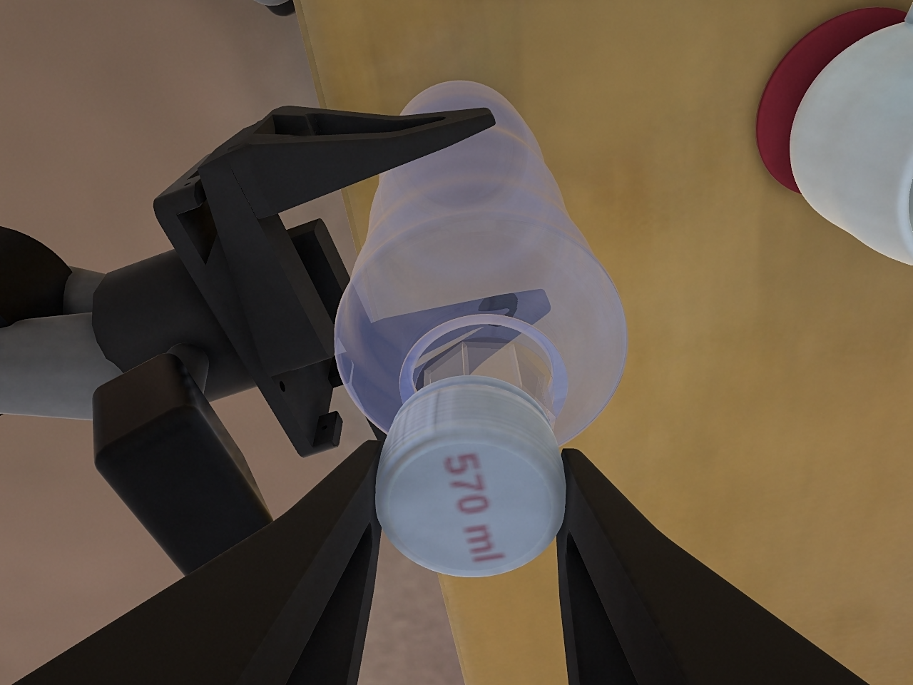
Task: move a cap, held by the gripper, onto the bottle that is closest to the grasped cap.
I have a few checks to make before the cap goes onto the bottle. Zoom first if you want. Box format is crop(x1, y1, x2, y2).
crop(300, 300, 610, 610)
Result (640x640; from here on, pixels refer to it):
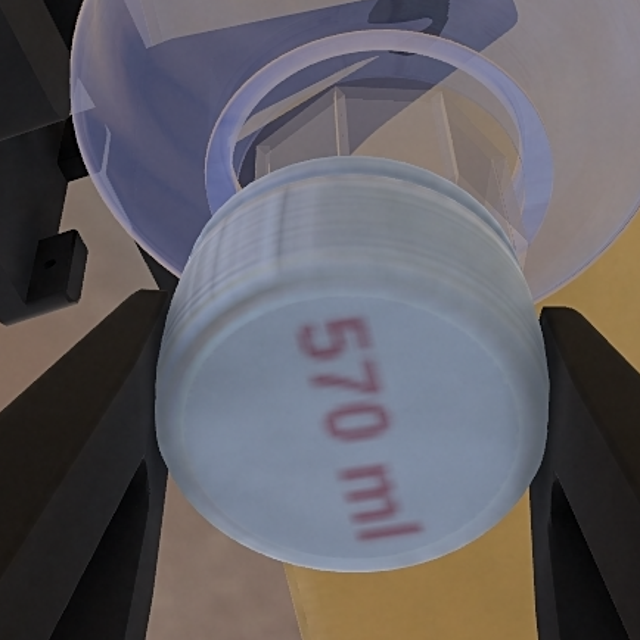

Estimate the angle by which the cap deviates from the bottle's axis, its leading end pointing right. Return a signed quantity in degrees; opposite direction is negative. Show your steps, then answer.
Leading end at (353, 301)
10 mm back along its center line: (351, 368)
If it were straight, that would be at (357, 374)
The difference has a component of 5.4 px left
At about 11.49 px/mm, that's 5.4 / 11.49 = 0.5 mm
Its tail end leans asin(0.5 / 10) = 3° that way, so its leading end points right
Final answer: 3

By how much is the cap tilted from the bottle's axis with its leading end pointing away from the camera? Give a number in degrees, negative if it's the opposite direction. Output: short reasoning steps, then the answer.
Leading end at (353, 301)
10 mm back along its center line: (351, 368)
If it were straight, that would be at (357, 374)
The difference has a component of 6.6 px towards the camera
At about 8.67 px/mm, that's 6.6 / 8.67 = 0.8 mm
Its tail end leans asin(0.8 / 10) = 5° that way, so its leading end points away from the camera
Final answer: 5

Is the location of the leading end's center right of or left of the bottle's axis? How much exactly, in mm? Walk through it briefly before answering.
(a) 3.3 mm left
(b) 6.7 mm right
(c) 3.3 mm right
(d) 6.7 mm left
Leading end at (353, 301), bottle at (387, 283)
Gap along the axis ≈ 2.6 mm
Pushed straight on, it lands at (352, 284)
Its miss has a component of 34.8 px left
Scale that way ≈ 10.48 px/mm
Offset = 34.8 / 10.48 = 3.3 mm
Final answer: a

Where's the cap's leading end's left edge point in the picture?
(184, 309)

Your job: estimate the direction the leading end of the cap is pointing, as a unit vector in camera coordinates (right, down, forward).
[0.03, -0.44, 0.90]

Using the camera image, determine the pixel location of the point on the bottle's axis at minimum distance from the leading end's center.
(388, 300)
